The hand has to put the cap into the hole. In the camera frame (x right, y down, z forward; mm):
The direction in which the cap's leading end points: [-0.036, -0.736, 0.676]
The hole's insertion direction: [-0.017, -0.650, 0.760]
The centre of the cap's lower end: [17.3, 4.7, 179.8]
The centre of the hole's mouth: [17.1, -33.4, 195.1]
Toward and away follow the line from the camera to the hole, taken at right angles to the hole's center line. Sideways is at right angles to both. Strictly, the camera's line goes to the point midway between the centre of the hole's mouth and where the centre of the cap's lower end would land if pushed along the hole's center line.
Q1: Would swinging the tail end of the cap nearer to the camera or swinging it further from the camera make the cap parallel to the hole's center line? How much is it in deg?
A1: nearer, 7 degrees
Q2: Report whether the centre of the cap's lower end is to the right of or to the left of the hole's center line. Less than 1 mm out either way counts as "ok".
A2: left
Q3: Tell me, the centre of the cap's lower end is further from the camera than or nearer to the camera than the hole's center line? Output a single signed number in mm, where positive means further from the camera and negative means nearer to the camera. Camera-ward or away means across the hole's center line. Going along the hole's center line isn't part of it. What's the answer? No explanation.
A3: 19
